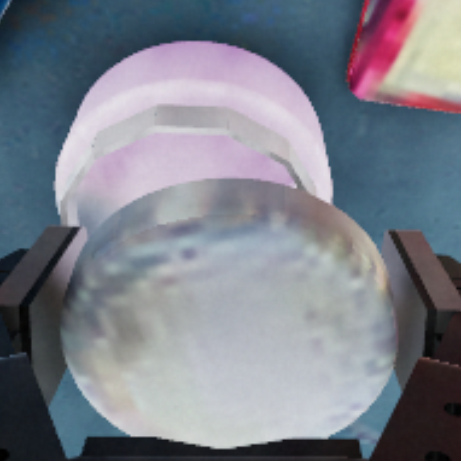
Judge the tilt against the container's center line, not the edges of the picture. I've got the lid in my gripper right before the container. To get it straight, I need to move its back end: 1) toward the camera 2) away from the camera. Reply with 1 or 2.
2
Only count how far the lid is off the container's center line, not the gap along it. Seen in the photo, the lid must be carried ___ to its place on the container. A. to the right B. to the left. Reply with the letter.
B
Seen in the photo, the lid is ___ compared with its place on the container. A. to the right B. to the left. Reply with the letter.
A
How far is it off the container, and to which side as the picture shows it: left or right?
9.1 mm to the right
